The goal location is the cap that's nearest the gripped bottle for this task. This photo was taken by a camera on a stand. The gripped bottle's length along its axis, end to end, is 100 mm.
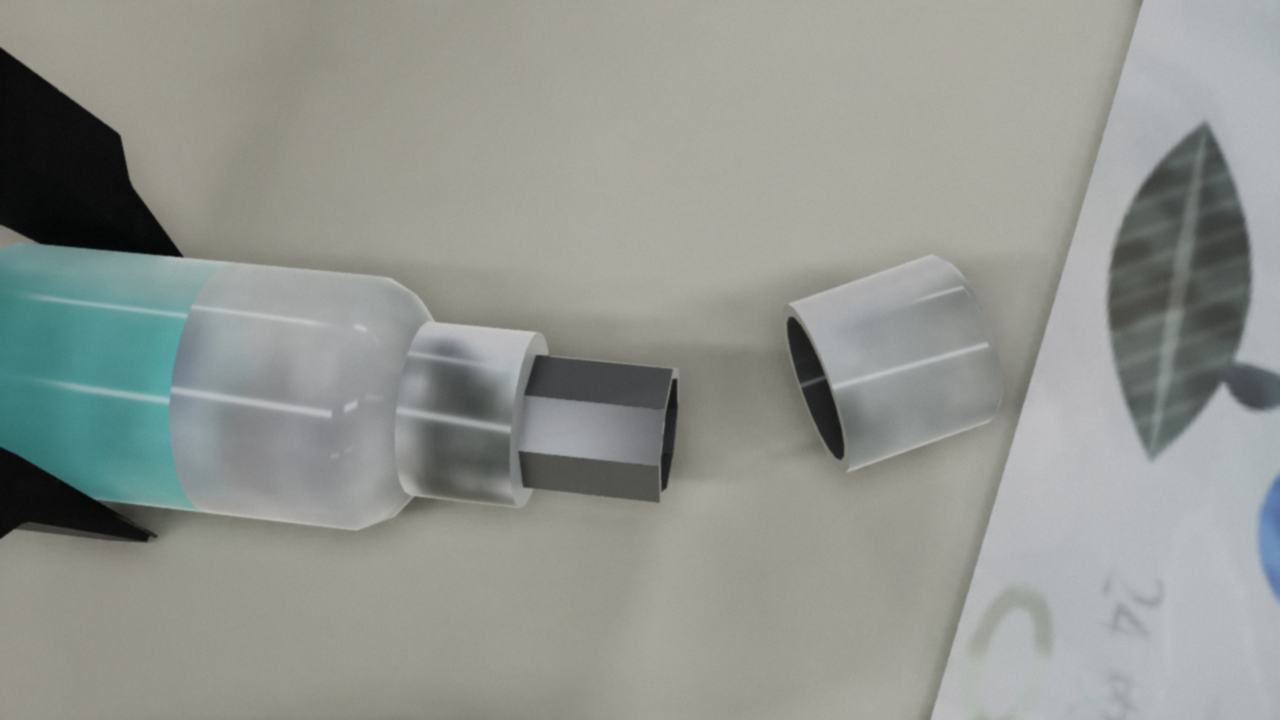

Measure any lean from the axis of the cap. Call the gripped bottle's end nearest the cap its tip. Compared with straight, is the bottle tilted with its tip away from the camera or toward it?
It's tilted with its tip toward the camera.
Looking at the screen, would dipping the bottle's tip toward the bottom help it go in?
No
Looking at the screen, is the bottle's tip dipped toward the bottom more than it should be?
Yes
